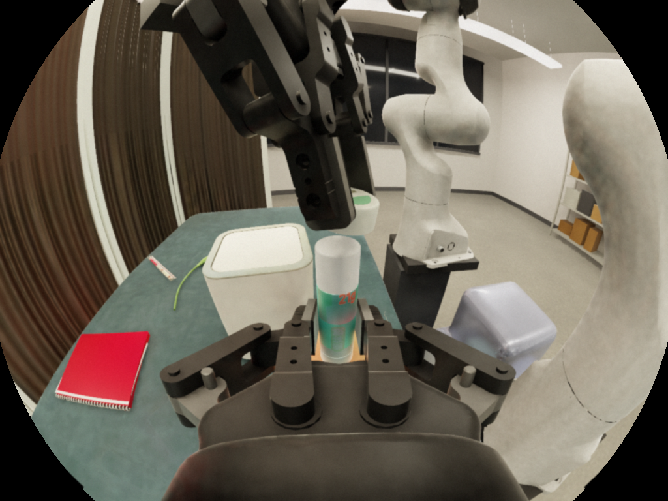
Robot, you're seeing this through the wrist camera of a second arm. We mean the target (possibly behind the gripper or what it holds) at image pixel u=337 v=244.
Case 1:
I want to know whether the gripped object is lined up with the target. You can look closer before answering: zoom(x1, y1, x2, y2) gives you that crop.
zoom(290, 190, 390, 290)
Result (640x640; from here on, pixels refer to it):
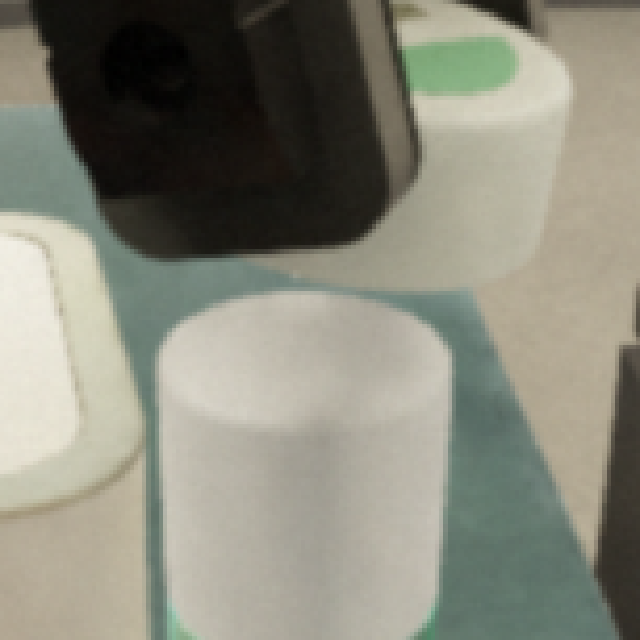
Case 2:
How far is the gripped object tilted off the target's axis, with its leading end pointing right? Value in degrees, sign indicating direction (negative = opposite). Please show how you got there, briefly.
Leading end at (346, 196)
10 mm back along its center line: (367, 82)
If it were straight, that would be at (347, 78)
The difference has a component of 20.2 px right
At about 12.85 px/mm, that's 20.2 / 12.85 = 1.6 mm
Its tail end leans asin(1.6 / 10) = 9° that way, so its leading end points left
Final answer: -9
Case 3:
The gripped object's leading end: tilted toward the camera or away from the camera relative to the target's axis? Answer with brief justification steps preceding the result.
If it were straight, the gripped object would be seen about 69° from end-on
It's seen about 66° from end-on
Its tail end leans 69 - 66 = 3° toward the camera, so its leading end points away from the camera
Final answer: away
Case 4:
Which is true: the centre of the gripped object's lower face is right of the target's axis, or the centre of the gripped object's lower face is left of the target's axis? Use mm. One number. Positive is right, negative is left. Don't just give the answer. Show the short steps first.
Leading end at (346, 196), target at (304, 348)
Gap along the axis ≈ 12.5 mm
Pushed straight on, it lands at (344, 334)
Its miss has a component of 39.5 px right
Scale that way ≈ 12.02 px/mm
Offset = 39.5 / 12.02 = 3.3 mm
Final answer: +3.3
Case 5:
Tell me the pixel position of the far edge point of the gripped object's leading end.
(346, 122)
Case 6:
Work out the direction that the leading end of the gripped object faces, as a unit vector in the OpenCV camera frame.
[-0.15, 0.83, 0.53]
